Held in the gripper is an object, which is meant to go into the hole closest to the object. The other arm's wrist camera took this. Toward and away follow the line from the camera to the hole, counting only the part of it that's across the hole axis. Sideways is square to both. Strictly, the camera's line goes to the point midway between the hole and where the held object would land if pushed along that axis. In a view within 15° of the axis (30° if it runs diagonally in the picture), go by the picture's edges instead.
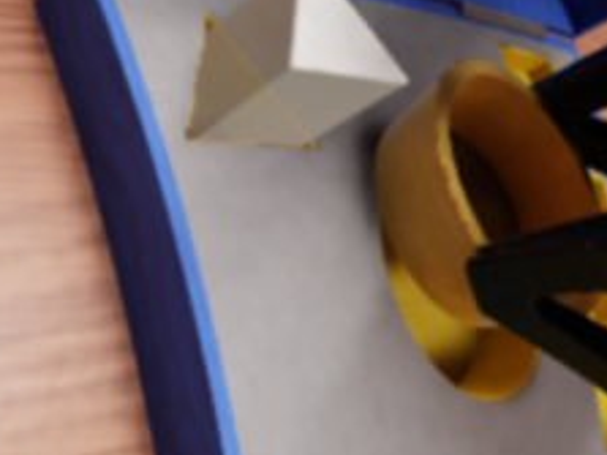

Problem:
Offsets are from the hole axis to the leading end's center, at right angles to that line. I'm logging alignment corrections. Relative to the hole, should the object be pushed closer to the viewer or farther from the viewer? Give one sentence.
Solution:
It should be pushed farther from the viewer.
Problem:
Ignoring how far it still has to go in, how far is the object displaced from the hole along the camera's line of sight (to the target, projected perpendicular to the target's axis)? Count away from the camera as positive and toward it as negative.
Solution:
-1.9 mm
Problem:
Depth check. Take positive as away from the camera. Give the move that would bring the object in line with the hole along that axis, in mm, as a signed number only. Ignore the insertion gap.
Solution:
+1.9
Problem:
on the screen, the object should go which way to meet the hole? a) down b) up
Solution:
a
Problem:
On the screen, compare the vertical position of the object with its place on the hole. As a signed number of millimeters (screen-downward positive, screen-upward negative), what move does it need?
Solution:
+12.5 mm
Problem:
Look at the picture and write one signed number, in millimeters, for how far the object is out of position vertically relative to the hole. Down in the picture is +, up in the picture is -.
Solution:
-12.5 mm
